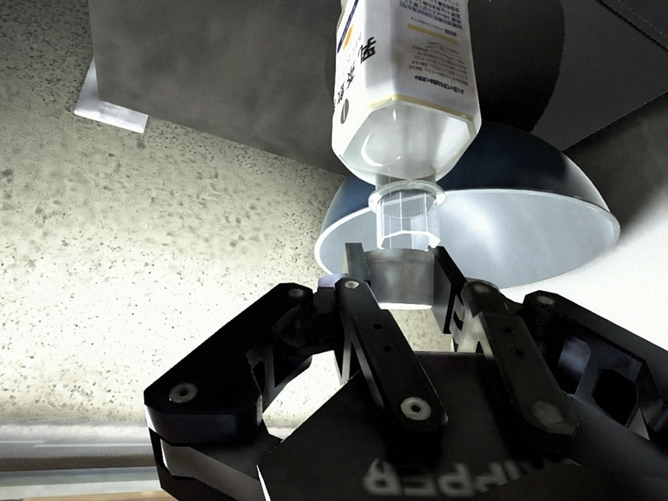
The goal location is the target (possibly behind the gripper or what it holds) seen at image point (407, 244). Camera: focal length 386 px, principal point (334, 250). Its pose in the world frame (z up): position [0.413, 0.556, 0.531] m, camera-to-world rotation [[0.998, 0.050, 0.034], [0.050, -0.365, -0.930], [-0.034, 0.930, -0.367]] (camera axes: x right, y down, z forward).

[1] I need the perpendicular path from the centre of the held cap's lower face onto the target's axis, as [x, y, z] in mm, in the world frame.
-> [4.2, 3.8, 0.0]
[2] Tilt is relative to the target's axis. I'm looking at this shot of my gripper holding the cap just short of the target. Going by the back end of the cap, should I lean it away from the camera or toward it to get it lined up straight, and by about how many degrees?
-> Toward the camera, 10°
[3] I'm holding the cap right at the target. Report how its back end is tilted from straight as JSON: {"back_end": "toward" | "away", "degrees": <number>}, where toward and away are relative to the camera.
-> {"back_end": "away", "degrees": 10}
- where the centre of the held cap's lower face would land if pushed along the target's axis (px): (395, 246)
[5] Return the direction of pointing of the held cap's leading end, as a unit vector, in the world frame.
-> [-0.01, 0.17, -0.98]
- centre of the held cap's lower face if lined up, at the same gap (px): (408, 252)
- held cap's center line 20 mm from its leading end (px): (396, 302)
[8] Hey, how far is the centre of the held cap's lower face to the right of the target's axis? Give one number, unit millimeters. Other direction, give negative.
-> -5
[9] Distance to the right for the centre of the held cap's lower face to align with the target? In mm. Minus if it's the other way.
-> +5
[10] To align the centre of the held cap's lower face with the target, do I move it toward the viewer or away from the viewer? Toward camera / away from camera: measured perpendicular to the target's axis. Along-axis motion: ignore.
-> toward
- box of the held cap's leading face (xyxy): [359, 247, 434, 262]
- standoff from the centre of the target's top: 4 mm
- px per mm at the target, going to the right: 2.4
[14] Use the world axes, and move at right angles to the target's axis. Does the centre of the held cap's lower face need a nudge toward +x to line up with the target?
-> yes
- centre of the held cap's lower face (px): (396, 255)
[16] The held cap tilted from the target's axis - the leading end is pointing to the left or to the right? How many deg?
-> right, 2°
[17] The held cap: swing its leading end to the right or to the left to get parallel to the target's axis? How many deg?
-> left, 2°
